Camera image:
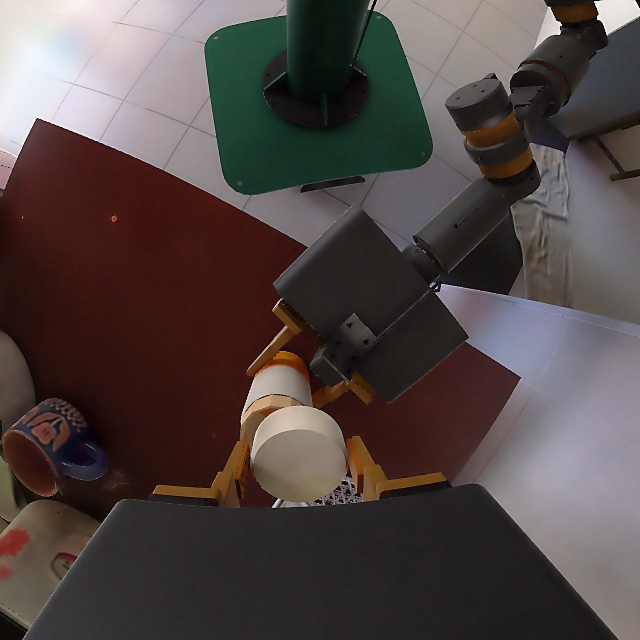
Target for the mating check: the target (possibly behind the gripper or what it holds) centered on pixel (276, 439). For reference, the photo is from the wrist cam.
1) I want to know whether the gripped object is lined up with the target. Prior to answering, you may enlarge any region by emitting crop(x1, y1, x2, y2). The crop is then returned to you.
crop(220, 320, 440, 540)
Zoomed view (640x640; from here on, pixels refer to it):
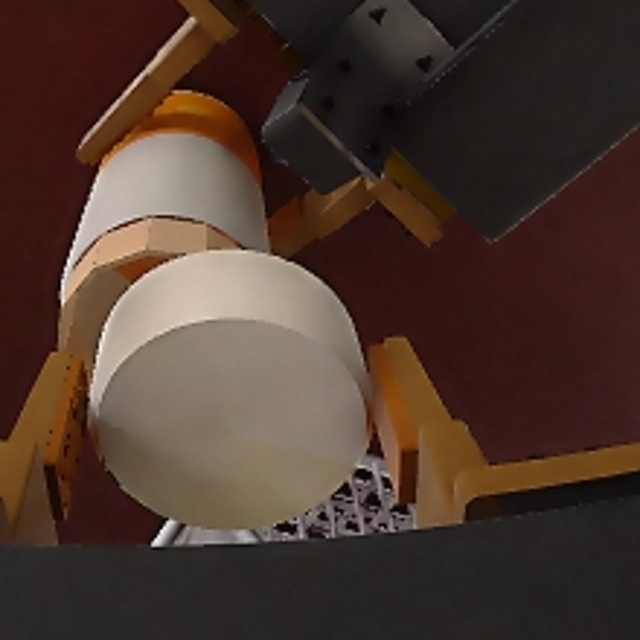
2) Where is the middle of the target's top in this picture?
(164, 347)
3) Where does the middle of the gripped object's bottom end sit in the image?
(229, 365)
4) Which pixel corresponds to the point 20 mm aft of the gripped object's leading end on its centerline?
(231, 422)
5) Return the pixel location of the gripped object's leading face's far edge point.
(224, 466)
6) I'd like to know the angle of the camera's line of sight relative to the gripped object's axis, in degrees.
32°
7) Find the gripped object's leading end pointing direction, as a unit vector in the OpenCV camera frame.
[-0.07, -0.18, 0.98]
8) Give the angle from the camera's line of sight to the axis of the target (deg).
31°
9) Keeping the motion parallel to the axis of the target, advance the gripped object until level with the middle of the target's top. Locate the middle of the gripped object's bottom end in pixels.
(227, 318)
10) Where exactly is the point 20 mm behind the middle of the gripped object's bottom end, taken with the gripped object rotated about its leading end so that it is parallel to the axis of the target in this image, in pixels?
(231, 422)
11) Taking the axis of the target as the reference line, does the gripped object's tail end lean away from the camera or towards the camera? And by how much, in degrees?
0°
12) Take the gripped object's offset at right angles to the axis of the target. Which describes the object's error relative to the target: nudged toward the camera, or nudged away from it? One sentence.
It's nudged toward the camera.
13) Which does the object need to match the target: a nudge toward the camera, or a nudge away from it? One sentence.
It needs a nudge away from the camera.
